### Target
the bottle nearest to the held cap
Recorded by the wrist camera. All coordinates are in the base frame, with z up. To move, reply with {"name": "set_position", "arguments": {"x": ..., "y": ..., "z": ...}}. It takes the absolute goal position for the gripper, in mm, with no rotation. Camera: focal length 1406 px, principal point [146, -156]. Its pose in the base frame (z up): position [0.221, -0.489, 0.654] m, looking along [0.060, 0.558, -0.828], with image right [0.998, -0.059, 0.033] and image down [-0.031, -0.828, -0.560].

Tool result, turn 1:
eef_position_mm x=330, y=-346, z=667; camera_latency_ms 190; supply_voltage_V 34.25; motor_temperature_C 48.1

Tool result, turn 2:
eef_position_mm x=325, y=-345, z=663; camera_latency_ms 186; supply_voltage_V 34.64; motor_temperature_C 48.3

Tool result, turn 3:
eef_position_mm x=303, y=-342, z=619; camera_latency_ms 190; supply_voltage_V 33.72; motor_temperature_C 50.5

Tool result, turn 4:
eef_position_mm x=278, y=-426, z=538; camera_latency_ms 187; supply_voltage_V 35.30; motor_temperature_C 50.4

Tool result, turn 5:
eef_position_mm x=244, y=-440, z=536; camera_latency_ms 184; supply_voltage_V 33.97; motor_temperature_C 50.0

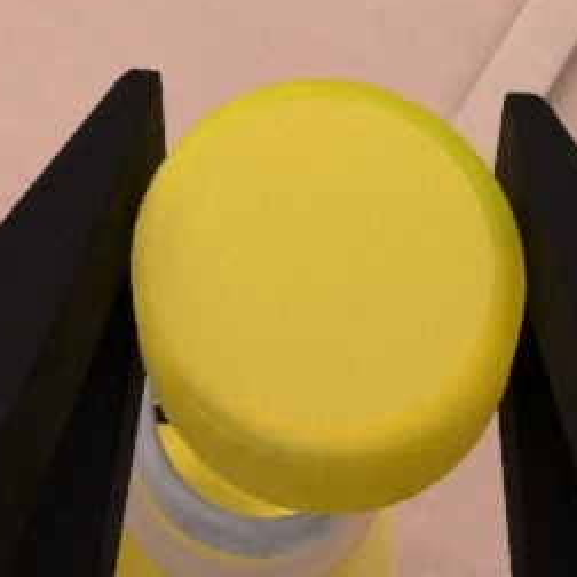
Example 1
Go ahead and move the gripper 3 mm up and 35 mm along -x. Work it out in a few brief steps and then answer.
Now at x=244, y=-440, z=536
Move by x=-35, y=0, z=3
x: 244 - 35 = 209
y: -440 + 0 = -440
z: 536 + 3 = 539
=> {"name": "set_position", "arguments": {"x": 209, "y": -440, "z": 539}}

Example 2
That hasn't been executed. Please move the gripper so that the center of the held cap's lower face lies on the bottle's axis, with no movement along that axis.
{"name": "set_position", "arguments": {"x": 241, "y": -440, "z": 536}}

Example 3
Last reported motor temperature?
50.0 C
